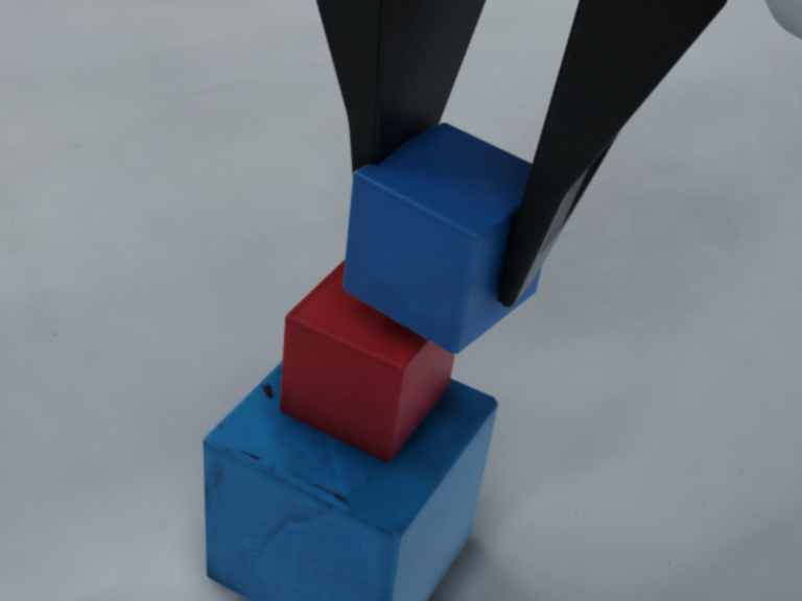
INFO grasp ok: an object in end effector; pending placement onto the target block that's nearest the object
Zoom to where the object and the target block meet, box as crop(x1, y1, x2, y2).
crop(150, 0, 640, 490)
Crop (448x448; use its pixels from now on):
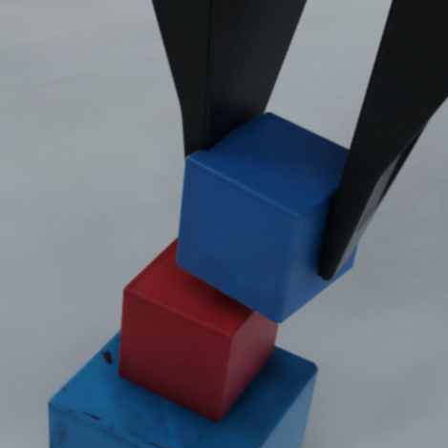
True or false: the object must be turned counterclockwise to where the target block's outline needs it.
True
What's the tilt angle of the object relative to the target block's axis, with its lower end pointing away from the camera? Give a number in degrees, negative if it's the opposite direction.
0
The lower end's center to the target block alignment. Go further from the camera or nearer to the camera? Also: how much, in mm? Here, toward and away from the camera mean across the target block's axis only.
3.9 mm further
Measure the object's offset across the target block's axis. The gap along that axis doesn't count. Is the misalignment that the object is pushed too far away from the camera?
No
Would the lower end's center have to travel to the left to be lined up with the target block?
yes
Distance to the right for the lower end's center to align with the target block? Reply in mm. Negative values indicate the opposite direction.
-12.6
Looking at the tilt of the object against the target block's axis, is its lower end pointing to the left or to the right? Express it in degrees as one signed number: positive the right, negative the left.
0
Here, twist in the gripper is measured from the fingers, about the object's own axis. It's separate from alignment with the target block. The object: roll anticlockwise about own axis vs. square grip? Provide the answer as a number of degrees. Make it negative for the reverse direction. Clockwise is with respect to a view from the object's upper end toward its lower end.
-11
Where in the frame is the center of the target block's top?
(208, 277)
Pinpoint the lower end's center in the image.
(265, 266)
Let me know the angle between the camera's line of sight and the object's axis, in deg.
53
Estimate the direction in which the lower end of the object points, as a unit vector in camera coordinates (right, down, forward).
[-0.10, 0.78, 0.62]
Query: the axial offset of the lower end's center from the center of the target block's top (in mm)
8.3
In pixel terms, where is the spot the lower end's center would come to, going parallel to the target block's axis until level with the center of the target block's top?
(260, 294)
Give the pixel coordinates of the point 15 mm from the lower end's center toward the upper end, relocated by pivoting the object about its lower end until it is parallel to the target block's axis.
(273, 212)
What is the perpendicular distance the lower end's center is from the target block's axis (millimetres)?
13.2
